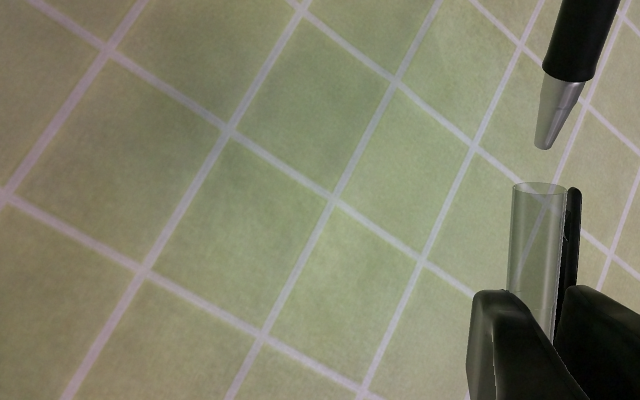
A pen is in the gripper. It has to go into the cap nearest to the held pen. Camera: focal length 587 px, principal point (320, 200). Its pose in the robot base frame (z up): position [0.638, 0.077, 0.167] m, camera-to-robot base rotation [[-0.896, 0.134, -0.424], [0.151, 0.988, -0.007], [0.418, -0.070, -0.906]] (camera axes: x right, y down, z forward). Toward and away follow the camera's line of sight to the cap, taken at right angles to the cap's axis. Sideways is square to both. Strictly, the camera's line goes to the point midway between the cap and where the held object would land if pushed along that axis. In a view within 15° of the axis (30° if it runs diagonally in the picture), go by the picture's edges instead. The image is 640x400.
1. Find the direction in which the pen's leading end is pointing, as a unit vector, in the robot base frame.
[-0.14, 0.75, -0.65]
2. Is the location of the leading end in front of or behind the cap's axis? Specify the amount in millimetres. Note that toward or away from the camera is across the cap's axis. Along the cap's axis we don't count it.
0 mm
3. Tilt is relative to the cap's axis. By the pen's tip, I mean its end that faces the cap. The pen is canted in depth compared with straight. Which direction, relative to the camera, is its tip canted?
Away from the camera
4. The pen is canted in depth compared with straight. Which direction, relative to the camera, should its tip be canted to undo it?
Toward the camera
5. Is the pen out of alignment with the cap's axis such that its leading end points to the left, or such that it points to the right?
left
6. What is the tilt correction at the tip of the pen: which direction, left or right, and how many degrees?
Right, 11°
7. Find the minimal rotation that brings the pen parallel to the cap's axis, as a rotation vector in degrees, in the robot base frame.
[23, -2, -8]
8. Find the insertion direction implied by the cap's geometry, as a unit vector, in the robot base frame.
[0.00, 0.95, -0.30]
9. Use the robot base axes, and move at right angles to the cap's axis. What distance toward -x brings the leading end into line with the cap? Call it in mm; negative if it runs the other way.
0
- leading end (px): (542, 145)
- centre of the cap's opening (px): (539, 188)
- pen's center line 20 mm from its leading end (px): (576, 45)
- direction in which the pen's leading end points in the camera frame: [-0.04, 0.77, 0.64]
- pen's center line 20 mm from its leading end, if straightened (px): (551, 34)
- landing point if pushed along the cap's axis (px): (538, 187)
